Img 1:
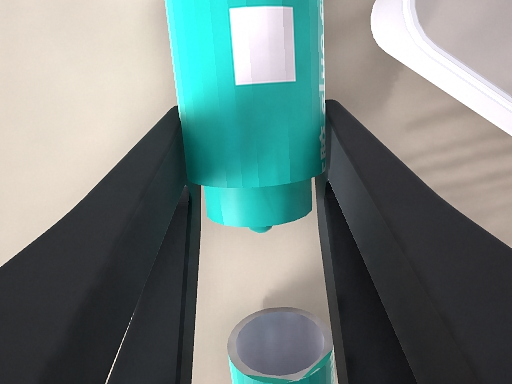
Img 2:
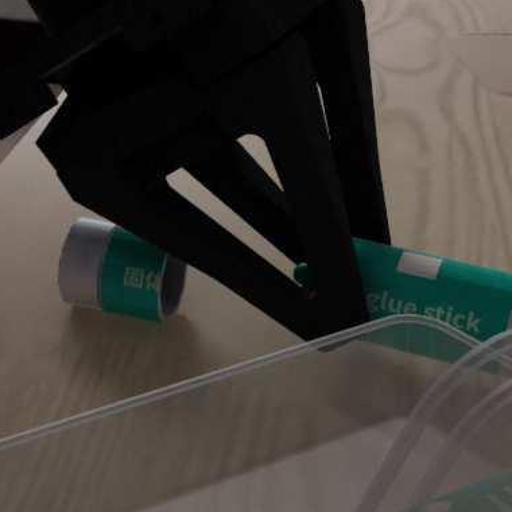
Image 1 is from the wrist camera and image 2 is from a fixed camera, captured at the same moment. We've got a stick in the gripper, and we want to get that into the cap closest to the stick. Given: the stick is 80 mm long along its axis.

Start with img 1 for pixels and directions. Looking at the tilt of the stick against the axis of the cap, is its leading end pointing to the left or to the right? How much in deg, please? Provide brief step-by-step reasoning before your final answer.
Leading end at [261, 232]
30 mm back along its center line: [249, 66]
If it were straight, that would be at [244, 66]
The difference has a component of 5.2 px to the right
At about 6.0 px/mm, that's 5.2 / 6.0 = 0.9 mm
Its back end leans asin(0.9 / 30) = 2° that way, so its leading end points to the left
Answer: left, 2°

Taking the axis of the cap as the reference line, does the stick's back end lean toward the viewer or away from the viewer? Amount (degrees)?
away, 3°

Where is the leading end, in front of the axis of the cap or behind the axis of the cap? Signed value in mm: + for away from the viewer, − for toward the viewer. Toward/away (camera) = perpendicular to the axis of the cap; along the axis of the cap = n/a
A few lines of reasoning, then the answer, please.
Img 1: leading end at [261, 232], cap at [279, 339]
Img 2: leading end at [293, 272], cap at [173, 278]
Let g be the gap along the axis, d the offset away from img 1's camera, and s the offset to the right in img 1
s ≈ -1.7 mm
In img 1 it looks 19.1 mm out along the axis: 0.75 g + 0.66 d + 0.01 s = 19.1
In img 2 it looks -7.2 mm across the axis (down is positive): 0.88 d + 0.47 s = -7.2
Solving: g = 31.9 mm, d = -7.3 mm
Answer: -7.3
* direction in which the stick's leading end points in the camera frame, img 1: [0.07, 0.96, 0.27]
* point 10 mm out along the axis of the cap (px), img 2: [209, 285]
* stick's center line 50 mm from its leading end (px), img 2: [490, 317]
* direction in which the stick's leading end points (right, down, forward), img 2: [-0.91, -0.19, 0.36]
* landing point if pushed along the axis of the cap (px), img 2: [176, 251]
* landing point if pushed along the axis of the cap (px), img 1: [274, 364]
